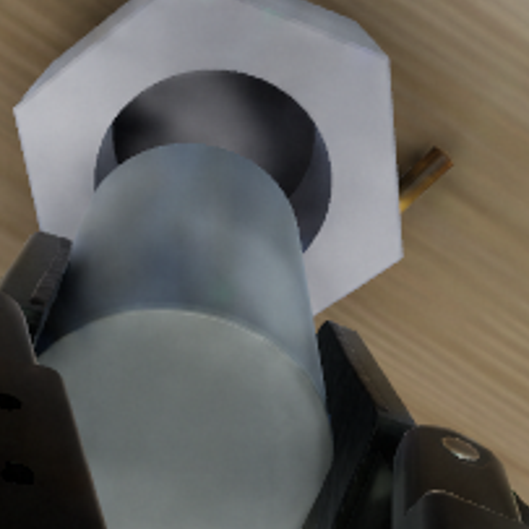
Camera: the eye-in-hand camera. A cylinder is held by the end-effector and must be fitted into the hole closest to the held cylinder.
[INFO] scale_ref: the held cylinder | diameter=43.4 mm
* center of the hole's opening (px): [212, 185]
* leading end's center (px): [189, 244]
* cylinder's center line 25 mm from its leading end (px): [182, 309]
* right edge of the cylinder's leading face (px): [298, 250]
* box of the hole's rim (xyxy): [94, 69, 331, 291]
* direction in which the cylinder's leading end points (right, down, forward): [0.05, -0.35, 0.93]
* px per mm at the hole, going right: 5.0
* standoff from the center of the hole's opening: 4 mm
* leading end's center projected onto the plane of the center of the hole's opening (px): [190, 236]
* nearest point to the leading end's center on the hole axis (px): [212, 193]
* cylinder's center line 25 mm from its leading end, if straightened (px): [185, 306]

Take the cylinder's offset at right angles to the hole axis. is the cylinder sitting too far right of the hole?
no

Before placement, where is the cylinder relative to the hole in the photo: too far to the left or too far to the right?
It's too far to the left.

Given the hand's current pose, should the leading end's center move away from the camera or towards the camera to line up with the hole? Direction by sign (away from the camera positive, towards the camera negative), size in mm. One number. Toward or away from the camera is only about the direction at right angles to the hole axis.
-11

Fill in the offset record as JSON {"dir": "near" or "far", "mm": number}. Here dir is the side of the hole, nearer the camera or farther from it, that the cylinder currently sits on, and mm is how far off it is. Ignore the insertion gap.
{"dir": "far", "mm": 11}

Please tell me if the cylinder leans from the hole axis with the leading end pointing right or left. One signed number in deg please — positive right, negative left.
1.0

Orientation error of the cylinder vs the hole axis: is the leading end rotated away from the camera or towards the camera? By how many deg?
towards, 1.5°
